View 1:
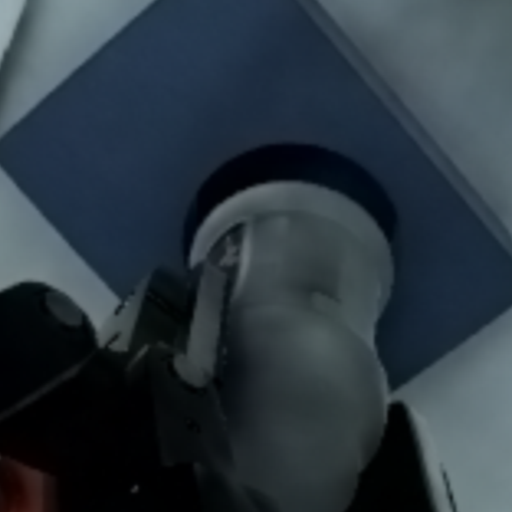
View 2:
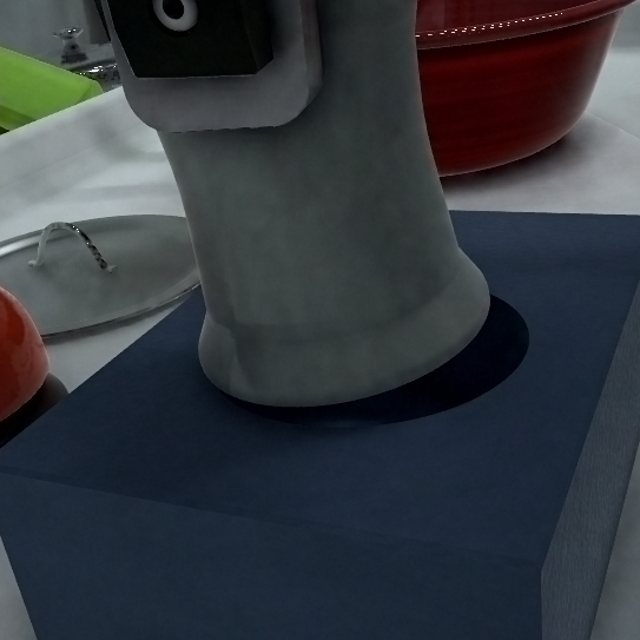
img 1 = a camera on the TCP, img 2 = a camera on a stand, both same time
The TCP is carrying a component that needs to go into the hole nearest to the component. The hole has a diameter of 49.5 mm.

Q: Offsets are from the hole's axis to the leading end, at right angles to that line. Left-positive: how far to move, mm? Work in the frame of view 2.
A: -3.3 mm
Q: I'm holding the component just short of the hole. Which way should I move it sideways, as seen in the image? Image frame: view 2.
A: Right.
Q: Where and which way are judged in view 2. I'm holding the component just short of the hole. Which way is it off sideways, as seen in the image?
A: Left.
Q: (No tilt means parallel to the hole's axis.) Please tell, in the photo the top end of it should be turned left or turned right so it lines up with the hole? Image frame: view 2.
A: right
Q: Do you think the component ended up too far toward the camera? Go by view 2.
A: Yes
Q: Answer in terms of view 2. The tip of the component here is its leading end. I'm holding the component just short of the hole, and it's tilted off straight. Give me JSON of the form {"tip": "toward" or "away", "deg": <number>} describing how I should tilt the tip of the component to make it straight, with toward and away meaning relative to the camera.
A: {"tip": "toward", "deg": 2}
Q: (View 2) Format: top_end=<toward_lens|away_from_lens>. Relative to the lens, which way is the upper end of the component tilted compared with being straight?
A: top_end=toward_lens
